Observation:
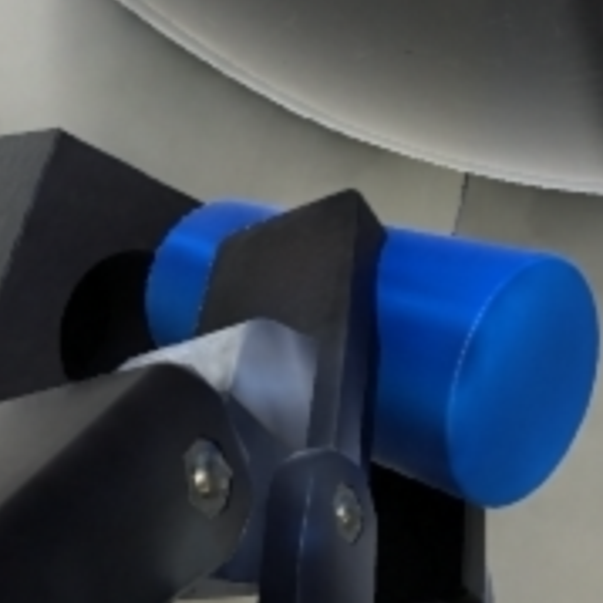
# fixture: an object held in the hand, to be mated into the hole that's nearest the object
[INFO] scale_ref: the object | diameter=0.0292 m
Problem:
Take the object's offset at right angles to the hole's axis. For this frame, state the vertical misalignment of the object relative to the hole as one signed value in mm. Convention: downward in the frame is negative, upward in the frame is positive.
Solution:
+10.4 mm
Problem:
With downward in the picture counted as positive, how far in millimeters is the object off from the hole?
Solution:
-10.4 mm
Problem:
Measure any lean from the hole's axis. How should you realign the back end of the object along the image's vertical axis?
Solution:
Tilt it up
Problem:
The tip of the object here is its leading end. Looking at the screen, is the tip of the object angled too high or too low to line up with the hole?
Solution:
Too high
